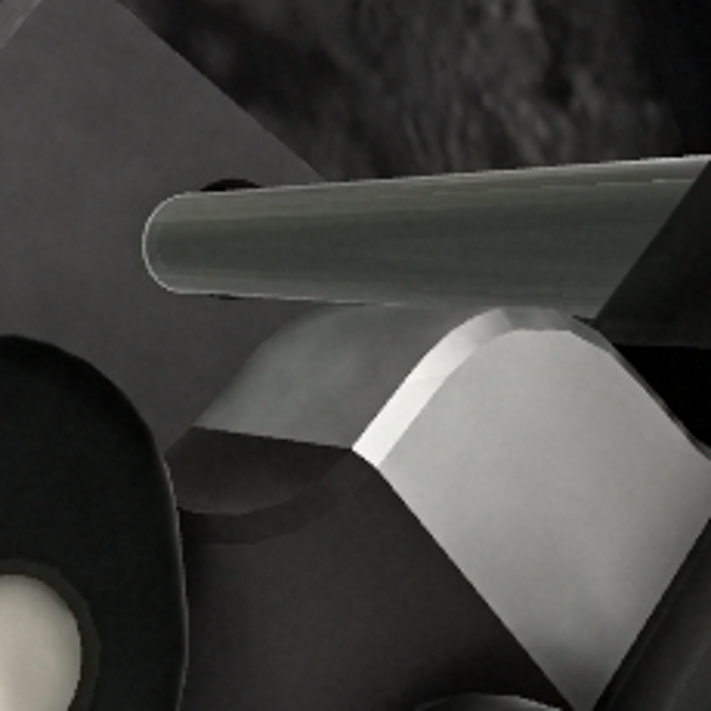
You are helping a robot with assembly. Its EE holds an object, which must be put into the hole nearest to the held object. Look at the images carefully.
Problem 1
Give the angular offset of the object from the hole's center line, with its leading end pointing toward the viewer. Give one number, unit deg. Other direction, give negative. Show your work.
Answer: If it were straight, the object would be seen about 16° from end-on
It's seen about 20° from end-on
Its back end leans 20 - 16 = 4° away from the viewer, so its leading end points toward the viewer
Final answer: 4
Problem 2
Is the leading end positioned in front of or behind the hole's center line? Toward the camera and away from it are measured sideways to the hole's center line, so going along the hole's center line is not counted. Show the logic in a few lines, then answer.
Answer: Leading end at (186, 242), hole at (232, 238)
Gap along the axis ≈ 2.2 mm
Pushed straight in, it lands at (181, 242)
Its miss has a component of 50.8 px toward the viewer
Scale that way ≈ 9.03 px/mm
Offset = 50.8 / 9.03 = 5.6 mm
Final answer: in front
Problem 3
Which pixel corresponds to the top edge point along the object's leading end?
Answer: (188, 193)
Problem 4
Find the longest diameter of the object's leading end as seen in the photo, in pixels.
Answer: 99 px
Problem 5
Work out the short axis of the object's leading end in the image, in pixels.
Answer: 87 px
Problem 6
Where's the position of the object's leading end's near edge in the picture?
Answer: (142, 242)
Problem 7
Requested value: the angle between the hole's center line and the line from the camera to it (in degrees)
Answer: 17 deg
